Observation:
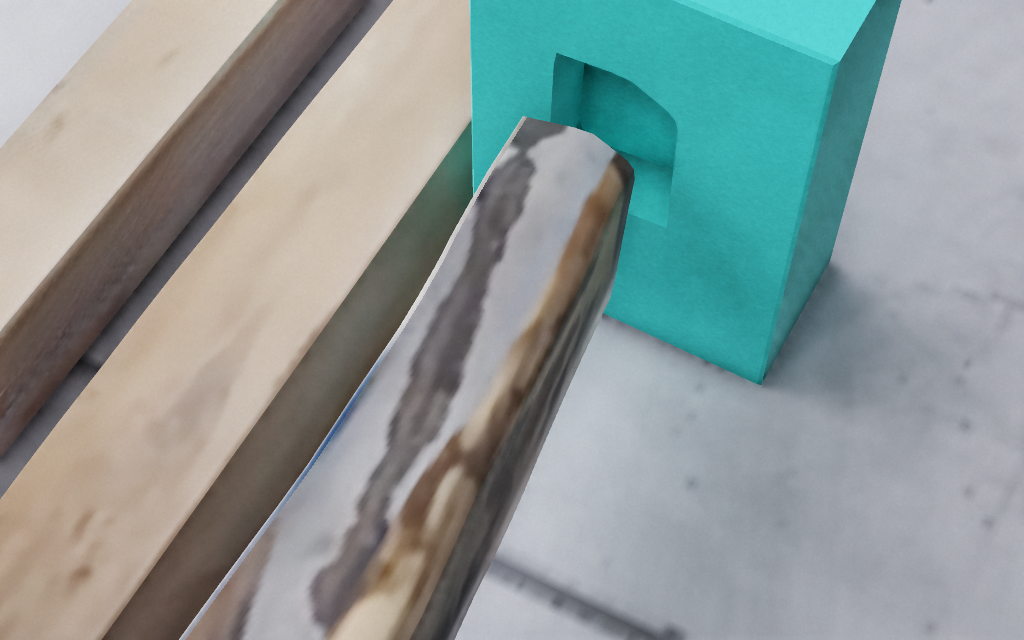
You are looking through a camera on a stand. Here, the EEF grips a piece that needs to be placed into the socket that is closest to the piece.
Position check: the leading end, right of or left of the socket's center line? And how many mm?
left, 0.6 mm

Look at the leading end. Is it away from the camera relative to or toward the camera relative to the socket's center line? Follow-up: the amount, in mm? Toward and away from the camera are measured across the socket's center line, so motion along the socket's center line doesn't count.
away, 0.2 mm

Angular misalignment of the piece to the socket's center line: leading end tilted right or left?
left

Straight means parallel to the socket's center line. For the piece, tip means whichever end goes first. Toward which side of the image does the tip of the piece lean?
Left

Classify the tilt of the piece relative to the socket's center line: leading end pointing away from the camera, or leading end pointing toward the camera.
away

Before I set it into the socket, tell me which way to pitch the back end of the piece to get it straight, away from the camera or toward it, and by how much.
Away from the camera by 15°

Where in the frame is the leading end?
(567, 202)

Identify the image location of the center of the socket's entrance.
(610, 143)

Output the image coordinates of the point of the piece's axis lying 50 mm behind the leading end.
(460, 403)

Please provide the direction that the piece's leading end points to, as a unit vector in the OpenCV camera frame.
[0.34, -0.65, 0.68]

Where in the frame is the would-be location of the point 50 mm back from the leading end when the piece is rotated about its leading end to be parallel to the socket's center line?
(418, 428)

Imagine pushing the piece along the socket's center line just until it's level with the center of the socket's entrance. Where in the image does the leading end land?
(607, 142)
